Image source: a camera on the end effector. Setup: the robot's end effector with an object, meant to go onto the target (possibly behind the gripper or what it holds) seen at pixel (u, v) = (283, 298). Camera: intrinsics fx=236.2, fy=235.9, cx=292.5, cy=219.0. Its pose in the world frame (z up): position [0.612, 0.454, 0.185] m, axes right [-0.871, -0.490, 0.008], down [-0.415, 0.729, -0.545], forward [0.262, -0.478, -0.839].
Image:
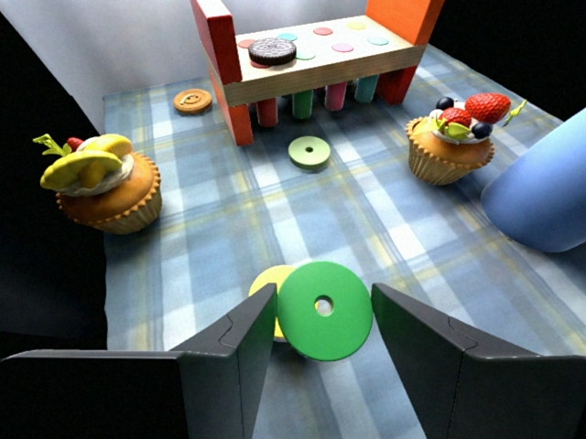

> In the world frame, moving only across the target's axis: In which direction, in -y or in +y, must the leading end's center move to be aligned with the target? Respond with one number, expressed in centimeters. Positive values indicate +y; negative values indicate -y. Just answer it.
-0.2
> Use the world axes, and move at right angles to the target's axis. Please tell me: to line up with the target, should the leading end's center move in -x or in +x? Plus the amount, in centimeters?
+x, 2.3 cm
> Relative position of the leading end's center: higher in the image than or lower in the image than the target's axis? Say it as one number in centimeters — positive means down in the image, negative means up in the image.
1.3
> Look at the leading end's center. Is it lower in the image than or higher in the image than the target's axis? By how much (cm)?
lower, 1.3 cm
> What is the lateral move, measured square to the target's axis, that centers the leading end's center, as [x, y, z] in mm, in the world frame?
[23.3, -1.6, 0.0]
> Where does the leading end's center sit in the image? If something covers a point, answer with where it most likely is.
[322, 309]
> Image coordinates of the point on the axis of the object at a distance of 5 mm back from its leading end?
[323, 306]
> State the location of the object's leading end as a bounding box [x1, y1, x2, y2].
[277, 265, 368, 362]
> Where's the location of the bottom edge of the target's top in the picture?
[282, 337]
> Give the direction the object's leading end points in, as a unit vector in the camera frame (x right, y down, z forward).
[0.02, 0.54, 0.84]
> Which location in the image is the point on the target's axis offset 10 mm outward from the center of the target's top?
[283, 293]
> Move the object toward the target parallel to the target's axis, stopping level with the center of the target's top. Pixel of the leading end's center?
[316, 321]
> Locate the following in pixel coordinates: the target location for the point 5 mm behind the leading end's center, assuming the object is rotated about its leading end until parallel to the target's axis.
[323, 306]
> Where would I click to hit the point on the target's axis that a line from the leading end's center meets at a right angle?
[281, 282]
